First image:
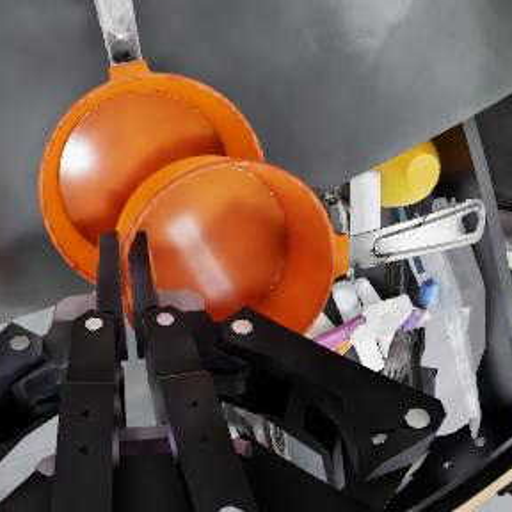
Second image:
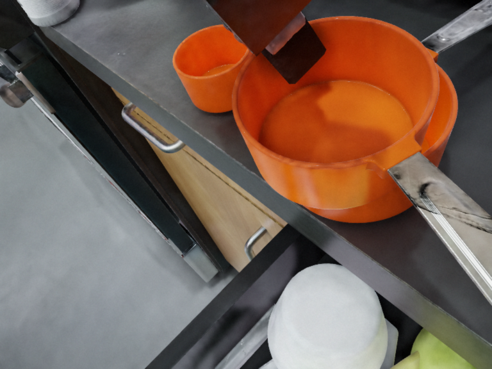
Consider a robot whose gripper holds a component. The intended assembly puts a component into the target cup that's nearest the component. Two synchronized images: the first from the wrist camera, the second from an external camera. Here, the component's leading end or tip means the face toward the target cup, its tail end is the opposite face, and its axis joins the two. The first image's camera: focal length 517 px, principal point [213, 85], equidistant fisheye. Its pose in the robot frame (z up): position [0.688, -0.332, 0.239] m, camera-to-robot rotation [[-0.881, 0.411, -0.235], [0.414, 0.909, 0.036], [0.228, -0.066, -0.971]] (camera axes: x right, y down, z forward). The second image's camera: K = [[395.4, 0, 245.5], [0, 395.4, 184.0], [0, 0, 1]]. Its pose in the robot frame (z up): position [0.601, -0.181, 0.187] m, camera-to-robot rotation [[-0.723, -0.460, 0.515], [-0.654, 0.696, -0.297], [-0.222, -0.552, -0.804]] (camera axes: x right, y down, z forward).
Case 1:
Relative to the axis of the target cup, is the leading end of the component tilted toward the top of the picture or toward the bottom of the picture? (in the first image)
Up
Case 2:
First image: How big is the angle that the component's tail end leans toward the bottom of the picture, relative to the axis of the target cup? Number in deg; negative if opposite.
1.5
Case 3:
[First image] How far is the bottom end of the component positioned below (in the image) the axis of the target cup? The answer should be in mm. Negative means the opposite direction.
22
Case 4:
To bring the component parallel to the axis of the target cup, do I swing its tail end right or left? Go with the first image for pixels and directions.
Left
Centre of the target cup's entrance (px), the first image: [156, 189]
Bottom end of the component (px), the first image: [206, 246]
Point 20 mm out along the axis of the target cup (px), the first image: [163, 197]
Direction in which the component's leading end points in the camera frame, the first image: [-0.28, 0.04, 0.96]
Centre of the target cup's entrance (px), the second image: [354, 101]
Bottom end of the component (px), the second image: [332, 139]
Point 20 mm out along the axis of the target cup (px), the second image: [354, 67]
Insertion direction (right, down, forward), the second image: [0.22, 0.55, 0.80]
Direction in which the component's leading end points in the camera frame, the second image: [0.23, 0.50, 0.84]
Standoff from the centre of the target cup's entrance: 5 mm
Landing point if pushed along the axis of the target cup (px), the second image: [333, 145]
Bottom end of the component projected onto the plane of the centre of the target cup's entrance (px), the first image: [203, 244]
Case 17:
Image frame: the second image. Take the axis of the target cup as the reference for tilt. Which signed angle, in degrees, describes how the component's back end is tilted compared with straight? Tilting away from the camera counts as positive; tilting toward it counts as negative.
-3.5°
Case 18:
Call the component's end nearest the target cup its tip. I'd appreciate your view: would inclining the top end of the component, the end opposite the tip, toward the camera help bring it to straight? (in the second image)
No
